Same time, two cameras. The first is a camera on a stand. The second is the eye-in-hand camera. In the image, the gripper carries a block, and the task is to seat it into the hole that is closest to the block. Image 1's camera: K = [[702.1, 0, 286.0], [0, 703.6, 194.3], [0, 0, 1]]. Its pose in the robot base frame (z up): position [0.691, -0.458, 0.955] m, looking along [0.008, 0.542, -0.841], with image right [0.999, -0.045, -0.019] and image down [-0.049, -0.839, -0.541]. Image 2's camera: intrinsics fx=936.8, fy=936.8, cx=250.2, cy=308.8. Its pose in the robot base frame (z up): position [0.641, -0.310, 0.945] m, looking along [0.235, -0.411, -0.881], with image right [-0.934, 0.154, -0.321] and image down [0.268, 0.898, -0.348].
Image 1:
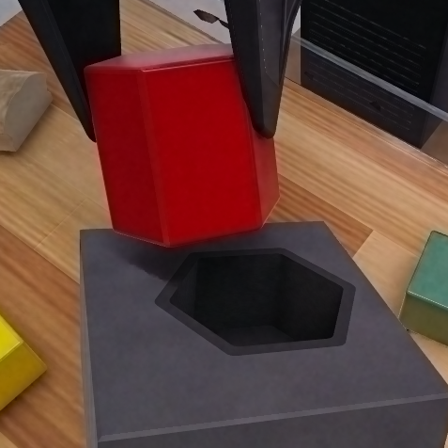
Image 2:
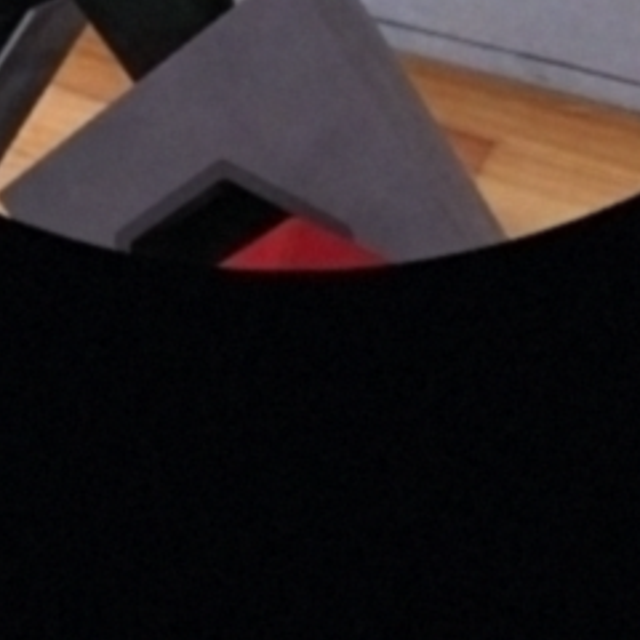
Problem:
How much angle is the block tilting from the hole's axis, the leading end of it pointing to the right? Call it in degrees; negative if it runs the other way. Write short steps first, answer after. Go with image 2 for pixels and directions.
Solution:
Leading end at (304, 342)
10 mm back along its center line: (301, 363)
If it were straight, that would be at (286, 360)
The difference has a component of 14.6 px to the right
At about 6.29 px/mm, that's 14.6 / 6.29 = 2.3 mm
Its rear end leans asin(2.3 / 10) = 13° that way, so its leading end points to the left
So: -13
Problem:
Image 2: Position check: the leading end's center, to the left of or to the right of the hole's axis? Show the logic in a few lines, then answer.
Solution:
Leading end at (304, 342), hole at (234, 301)
Gap along the axis ≈ 16.6 mm
Pushed straight in, it lands at (329, 317)
Its miss has a component of 95.4 px to the right
Scale that way ≈ 5.25 px/mm
Offset = 95.4 / 5.25 = 18.2 mm
So: right
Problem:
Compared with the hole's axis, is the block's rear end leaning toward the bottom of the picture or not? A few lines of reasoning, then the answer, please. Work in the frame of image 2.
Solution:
Leading end at (304, 342)
10 mm back along its center line: (301, 363)
If it were straight, that would be at (286, 360)
The difference has a component of 2.5 px toward the bottom of the picture
At about 6.2 px/mm, that's 2.5 / 6.2 = 0.4 mm
Its rear end leans asin(0.4 / 10) = 2° that way, so its leading end points toward the top of the picture
So: yes
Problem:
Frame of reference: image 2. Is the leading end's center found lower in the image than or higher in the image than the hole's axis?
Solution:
lower
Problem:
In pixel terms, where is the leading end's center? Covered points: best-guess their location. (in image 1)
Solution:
(200, 216)
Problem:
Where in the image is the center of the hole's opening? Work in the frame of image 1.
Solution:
(260, 294)
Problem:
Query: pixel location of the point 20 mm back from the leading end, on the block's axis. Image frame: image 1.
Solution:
(188, 138)
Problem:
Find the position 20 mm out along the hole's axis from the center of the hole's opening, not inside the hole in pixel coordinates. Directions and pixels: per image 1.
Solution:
(268, 223)
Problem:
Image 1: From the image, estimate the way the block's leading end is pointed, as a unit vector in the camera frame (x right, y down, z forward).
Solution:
[0.10, 0.95, 0.30]
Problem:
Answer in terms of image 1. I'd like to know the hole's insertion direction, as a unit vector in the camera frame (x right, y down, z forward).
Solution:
[-0.11, 0.91, 0.40]
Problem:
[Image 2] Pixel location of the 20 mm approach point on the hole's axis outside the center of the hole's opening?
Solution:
(193, 329)
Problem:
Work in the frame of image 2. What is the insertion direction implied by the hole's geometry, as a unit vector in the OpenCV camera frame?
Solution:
[0.32, -0.24, 0.91]
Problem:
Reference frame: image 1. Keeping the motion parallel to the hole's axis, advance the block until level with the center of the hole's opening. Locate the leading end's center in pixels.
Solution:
(196, 274)
